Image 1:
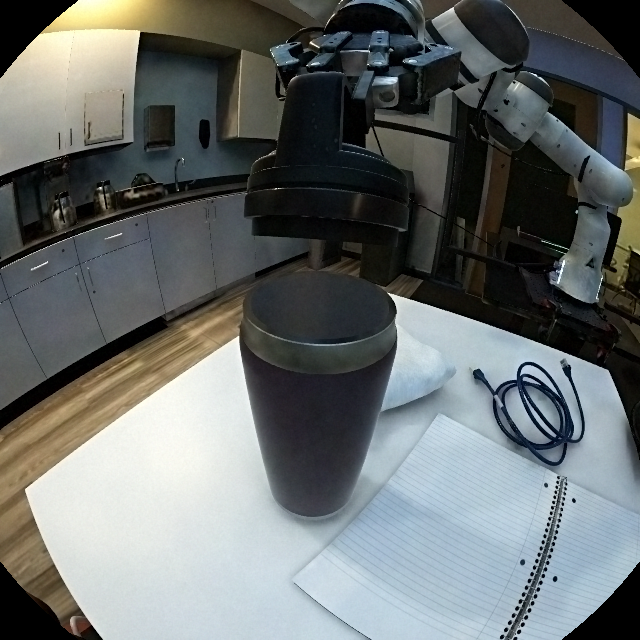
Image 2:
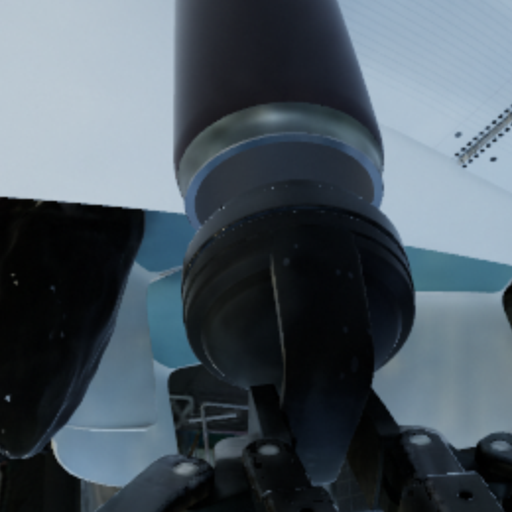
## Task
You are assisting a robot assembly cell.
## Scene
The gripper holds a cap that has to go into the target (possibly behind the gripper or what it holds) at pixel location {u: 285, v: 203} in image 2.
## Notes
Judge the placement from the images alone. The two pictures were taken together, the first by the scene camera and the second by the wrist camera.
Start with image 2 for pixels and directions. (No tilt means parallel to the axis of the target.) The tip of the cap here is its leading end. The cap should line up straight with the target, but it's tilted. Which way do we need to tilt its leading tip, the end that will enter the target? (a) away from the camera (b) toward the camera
b
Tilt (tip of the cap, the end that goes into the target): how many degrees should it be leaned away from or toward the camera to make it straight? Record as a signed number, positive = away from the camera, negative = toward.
-14°
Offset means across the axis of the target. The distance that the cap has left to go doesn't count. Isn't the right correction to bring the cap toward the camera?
No
